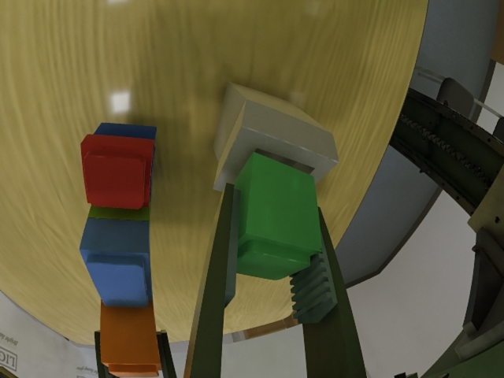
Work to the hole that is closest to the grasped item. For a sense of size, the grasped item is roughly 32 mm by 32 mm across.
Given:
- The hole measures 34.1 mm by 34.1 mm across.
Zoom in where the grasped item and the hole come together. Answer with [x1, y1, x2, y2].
[160, 60, 430, 330]
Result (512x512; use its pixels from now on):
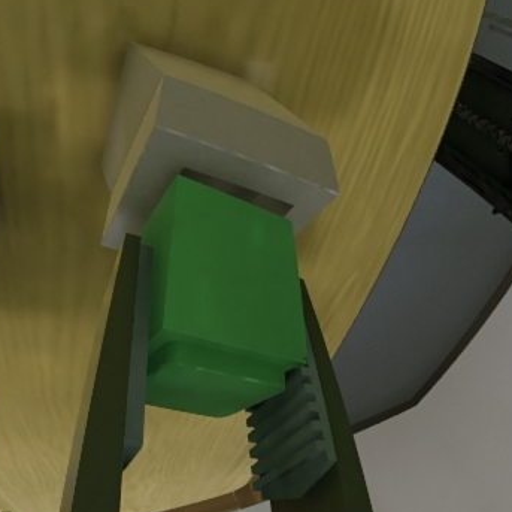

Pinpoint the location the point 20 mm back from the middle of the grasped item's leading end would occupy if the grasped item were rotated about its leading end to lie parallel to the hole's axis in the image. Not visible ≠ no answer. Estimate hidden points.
x=203, y=304

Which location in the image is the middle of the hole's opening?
x=214, y=221

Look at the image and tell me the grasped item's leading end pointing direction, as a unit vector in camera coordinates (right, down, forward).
[0.07, -0.78, 0.62]

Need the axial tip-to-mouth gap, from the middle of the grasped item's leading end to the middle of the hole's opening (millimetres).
12.2

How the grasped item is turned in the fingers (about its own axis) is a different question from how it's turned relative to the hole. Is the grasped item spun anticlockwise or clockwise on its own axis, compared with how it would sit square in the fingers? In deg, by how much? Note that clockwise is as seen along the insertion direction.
6.2° clockwise

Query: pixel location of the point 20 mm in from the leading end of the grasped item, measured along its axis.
x=204, y=301

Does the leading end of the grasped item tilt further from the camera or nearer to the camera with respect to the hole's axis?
further

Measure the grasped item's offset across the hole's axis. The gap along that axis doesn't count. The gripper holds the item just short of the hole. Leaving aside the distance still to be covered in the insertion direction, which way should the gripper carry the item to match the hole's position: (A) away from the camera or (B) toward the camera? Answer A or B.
A

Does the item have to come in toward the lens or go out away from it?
out

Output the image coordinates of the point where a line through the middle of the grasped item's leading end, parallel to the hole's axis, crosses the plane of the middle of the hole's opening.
x=208, y=200

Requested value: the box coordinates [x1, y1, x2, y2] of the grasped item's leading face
[128, 173, 292, 282]

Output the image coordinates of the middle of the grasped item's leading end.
x=206, y=235

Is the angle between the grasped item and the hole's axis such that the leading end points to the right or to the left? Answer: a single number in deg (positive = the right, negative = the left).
-0.7
